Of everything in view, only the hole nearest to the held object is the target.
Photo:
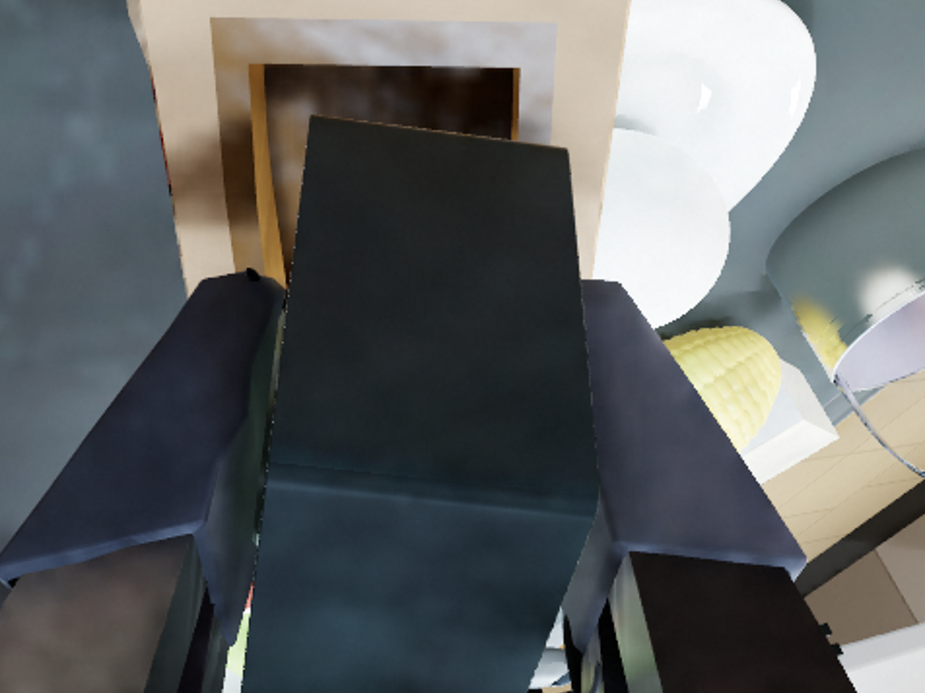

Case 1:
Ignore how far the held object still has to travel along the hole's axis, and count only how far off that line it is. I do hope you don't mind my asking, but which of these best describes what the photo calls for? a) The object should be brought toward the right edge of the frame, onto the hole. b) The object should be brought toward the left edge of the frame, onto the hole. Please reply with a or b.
b

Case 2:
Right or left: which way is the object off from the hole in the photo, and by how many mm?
Right, 2 mm

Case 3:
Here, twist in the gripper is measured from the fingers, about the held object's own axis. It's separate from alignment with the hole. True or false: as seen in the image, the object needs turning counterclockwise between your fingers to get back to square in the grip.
True

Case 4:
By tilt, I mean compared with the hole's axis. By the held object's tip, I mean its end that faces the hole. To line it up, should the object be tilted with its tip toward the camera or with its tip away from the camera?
Tilt it 2.9° with its tip toward the camera.

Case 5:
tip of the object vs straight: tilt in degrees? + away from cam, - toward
+2.9°

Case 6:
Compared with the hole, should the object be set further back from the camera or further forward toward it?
Further forward

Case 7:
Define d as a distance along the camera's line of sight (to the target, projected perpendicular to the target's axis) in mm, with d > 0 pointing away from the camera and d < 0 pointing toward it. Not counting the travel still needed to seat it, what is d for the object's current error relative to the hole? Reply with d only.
2

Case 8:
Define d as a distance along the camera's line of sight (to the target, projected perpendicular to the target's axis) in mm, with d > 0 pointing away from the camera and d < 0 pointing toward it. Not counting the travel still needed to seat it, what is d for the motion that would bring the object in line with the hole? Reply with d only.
-2

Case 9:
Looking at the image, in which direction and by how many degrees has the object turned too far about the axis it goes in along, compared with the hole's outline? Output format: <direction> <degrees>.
clockwise 8.0

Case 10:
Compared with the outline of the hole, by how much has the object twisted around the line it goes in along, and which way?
Clockwise, 8.0°.
